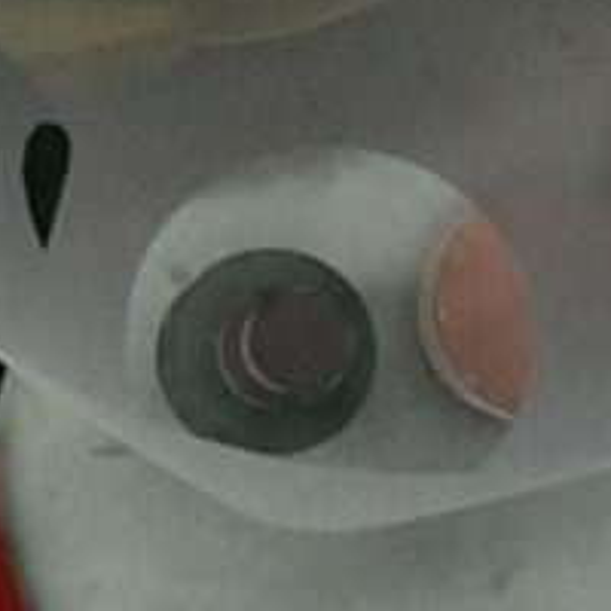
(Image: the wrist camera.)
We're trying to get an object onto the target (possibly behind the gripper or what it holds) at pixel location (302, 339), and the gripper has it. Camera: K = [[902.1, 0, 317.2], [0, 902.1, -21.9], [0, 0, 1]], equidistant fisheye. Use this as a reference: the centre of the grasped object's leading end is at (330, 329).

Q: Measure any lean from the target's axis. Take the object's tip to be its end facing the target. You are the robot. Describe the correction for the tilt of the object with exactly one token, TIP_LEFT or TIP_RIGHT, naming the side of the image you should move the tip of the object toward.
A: TIP_LEFT
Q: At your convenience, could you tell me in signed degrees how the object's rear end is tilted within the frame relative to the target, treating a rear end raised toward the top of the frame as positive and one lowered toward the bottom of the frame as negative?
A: +10°
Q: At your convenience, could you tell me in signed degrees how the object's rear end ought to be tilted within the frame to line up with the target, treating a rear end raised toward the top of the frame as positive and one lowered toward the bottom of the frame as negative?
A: -10°
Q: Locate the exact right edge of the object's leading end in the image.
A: (531, 319)
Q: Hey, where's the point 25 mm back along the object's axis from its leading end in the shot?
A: (340, 269)
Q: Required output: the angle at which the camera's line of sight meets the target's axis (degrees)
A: 8 deg
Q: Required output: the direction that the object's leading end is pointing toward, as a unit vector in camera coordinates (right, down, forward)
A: [-0.02, 0.58, 0.81]
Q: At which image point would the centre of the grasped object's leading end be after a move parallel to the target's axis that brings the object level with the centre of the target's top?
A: (303, 340)
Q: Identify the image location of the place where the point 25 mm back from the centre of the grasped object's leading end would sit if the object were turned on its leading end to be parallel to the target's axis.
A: (373, 311)
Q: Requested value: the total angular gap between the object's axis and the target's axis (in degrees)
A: 12 deg
